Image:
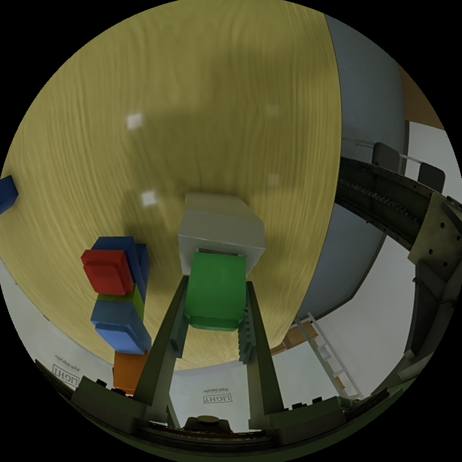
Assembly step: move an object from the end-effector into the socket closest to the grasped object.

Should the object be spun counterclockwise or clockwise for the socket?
Clockwise
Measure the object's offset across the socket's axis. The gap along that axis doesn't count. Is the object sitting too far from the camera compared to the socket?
No
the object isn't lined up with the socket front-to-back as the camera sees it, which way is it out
forward, toward the camera
